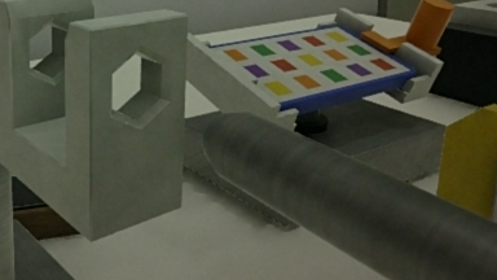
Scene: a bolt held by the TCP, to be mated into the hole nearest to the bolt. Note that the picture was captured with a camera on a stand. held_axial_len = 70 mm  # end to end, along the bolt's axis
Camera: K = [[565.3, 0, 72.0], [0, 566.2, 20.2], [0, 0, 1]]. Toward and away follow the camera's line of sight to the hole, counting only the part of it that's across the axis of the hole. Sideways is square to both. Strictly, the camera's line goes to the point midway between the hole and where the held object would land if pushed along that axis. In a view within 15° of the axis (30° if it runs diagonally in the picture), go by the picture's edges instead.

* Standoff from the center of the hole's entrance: 18.4 mm

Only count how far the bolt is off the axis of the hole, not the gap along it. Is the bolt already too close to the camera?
Yes

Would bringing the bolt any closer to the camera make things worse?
Yes
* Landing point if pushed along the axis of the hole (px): (123, 92)

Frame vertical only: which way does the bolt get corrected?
Toward the top

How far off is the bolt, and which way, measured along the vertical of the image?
1.5 mm toward the bottom
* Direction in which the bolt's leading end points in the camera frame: [-0.50, -0.21, 0.84]

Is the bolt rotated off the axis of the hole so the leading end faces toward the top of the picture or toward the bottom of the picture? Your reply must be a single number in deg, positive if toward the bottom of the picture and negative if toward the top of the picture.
-3

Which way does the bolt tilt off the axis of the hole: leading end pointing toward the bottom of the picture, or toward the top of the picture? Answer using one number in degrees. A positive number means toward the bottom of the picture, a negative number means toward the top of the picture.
-3
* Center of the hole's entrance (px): (141, 88)
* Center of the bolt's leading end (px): (219, 135)
